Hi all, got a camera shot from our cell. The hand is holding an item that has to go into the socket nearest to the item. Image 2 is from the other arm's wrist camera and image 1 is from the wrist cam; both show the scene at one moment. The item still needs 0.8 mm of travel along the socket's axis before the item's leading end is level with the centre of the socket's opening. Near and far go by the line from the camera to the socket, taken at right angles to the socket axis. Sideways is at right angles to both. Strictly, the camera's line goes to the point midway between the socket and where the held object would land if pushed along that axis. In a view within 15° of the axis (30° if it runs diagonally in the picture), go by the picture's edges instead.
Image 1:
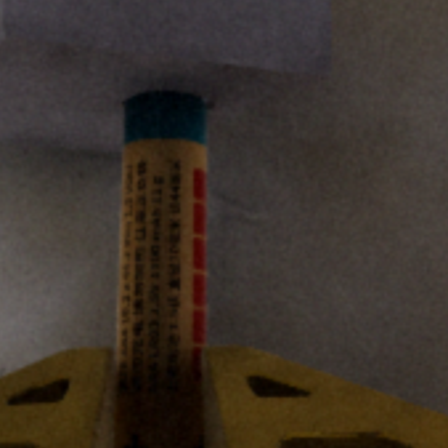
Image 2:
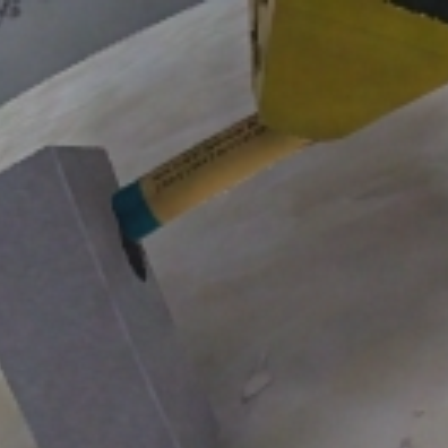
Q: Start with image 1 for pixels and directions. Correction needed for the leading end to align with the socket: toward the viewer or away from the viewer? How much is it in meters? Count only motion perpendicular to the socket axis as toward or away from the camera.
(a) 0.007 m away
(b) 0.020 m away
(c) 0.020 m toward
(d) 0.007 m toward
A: a
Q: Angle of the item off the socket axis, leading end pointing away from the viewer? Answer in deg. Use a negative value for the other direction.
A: 5.3
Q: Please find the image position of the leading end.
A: (165, 99)
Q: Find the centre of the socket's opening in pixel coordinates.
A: (168, 104)
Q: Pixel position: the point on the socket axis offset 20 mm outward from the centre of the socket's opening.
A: (166, 262)
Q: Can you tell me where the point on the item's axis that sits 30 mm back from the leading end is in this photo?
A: (161, 358)
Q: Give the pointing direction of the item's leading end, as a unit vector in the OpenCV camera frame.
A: [0.02, -0.95, 0.30]
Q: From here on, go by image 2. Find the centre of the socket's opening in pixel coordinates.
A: (132, 252)
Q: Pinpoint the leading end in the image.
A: (121, 220)
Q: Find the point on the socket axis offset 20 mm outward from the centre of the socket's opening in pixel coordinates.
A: (236, 202)
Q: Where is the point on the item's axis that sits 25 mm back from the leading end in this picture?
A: (249, 146)
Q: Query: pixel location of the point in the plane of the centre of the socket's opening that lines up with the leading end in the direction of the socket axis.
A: (117, 222)
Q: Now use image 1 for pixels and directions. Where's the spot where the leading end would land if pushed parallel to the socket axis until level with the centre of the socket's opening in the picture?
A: (166, 92)
